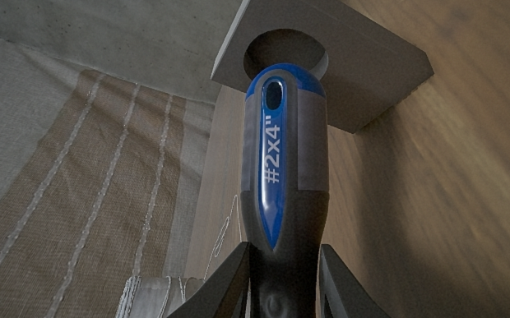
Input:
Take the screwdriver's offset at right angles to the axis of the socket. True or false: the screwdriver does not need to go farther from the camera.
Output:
False
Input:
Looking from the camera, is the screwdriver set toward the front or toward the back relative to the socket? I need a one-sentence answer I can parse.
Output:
It is set toward the front.
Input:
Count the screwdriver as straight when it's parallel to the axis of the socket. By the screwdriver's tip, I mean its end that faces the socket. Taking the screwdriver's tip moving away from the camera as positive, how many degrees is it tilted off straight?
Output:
-19°
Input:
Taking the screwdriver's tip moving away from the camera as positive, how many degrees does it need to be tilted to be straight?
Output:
19°
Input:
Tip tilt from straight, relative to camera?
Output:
19° toward the camera.
